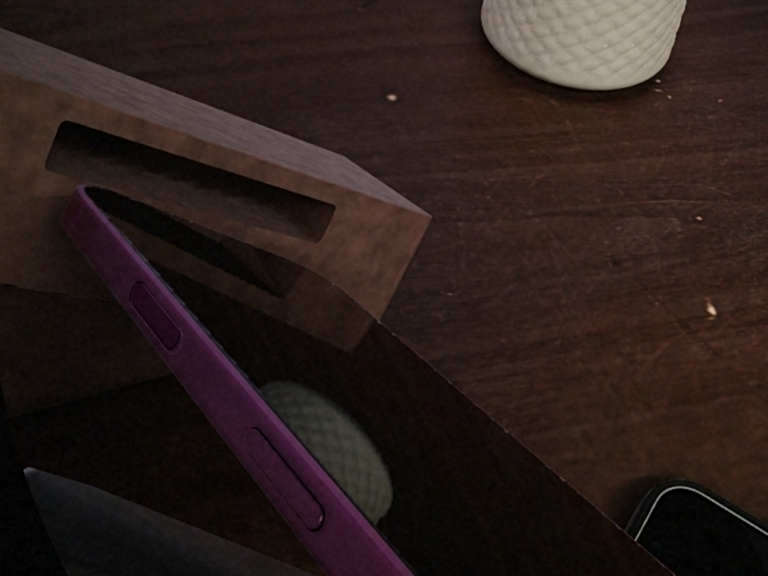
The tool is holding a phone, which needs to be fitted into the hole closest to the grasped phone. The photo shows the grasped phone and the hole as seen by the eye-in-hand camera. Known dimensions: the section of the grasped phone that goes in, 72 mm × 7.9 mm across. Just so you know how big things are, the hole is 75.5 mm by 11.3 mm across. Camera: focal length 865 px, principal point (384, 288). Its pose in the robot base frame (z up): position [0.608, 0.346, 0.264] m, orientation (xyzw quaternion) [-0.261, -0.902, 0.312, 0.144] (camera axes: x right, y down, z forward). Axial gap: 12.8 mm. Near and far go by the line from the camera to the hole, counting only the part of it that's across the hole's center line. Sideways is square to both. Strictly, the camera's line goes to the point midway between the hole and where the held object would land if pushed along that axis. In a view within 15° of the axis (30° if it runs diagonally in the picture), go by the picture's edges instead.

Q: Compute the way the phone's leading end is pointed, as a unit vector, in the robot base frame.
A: [0.00, -0.96, -0.29]
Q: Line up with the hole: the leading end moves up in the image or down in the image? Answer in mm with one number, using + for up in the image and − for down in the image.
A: 9.6
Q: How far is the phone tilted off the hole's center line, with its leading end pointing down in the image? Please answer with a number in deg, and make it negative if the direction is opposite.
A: 0
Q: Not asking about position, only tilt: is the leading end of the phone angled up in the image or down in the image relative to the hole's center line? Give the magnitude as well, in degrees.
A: 0 deg
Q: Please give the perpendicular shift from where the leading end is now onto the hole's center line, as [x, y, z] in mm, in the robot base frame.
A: [-8.7, -1.2, 4.0]
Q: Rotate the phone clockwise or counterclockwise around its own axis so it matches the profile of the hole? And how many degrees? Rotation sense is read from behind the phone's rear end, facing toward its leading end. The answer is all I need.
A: counterclockwise, 6 deg
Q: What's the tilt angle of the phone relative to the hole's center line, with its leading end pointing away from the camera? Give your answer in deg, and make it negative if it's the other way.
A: 1
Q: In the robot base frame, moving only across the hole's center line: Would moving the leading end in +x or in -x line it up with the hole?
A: -x
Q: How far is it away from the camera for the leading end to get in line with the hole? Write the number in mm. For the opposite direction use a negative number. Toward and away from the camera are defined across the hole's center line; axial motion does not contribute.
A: 0.5
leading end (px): (201, 242)
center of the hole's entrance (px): (208, 189)
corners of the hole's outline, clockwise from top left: (62, 118), (337, 205), (319, 243), (42, 169)
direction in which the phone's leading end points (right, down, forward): [-0.56, -0.45, 0.69]
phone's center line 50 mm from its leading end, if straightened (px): (316, 360)
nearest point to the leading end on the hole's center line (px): (233, 212)
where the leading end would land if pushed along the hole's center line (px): (177, 218)
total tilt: 1 deg
